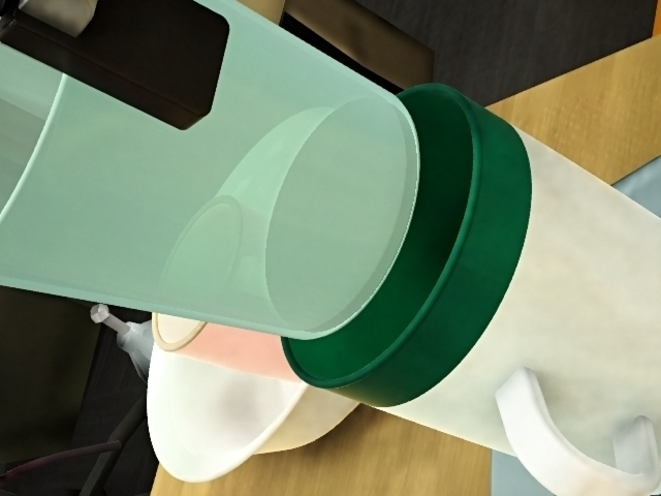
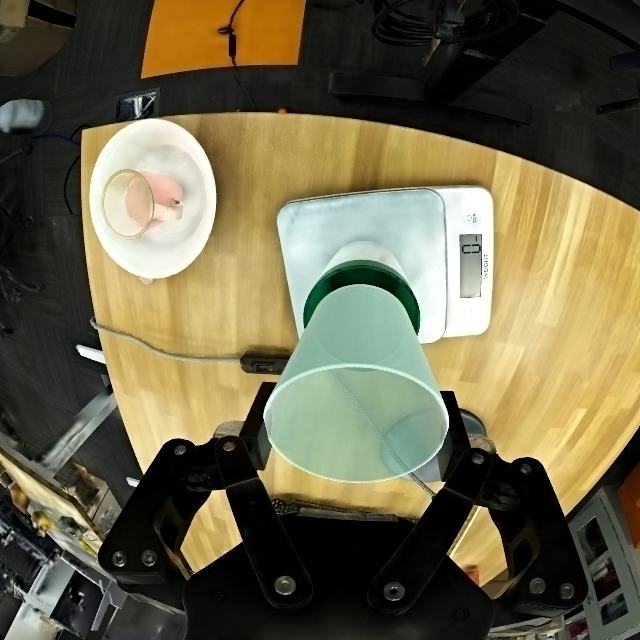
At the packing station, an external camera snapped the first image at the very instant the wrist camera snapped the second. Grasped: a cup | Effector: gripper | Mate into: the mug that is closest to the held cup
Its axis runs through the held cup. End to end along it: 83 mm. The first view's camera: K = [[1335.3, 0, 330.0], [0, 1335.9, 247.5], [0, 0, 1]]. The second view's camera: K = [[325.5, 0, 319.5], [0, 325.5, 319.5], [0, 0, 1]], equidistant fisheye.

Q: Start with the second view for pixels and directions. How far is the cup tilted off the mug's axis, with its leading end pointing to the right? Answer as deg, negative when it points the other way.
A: -1

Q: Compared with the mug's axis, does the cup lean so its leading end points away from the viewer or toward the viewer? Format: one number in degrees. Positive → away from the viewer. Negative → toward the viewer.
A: -6

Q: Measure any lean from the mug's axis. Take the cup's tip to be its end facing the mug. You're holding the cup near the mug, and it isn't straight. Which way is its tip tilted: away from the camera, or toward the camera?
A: toward

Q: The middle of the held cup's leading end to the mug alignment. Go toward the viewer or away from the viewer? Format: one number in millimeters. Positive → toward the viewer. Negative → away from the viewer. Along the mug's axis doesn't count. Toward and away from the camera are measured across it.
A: -1.0

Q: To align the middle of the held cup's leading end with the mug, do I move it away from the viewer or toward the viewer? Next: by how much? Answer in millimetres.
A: away, 1.0 mm
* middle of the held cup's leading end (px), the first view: [341, 214]
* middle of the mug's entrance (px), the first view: [370, 231]
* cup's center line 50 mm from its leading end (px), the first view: [144, 142]
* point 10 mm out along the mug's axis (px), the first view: [334, 214]
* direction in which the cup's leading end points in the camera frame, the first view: [0.81, 0.29, 0.51]
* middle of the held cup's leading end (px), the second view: [360, 327]
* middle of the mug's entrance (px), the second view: [361, 322]
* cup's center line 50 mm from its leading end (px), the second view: [357, 383]
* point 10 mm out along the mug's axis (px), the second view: [361, 330]
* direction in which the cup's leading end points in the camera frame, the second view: [0.13, -0.52, 0.85]
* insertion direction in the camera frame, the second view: [0.14, -0.43, 0.89]
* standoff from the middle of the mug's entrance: 8.0 mm
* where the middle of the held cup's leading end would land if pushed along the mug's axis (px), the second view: [361, 321]
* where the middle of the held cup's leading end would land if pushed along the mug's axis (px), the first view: [369, 228]

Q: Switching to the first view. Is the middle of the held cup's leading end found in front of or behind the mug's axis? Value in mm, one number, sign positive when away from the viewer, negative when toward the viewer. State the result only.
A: 0.8
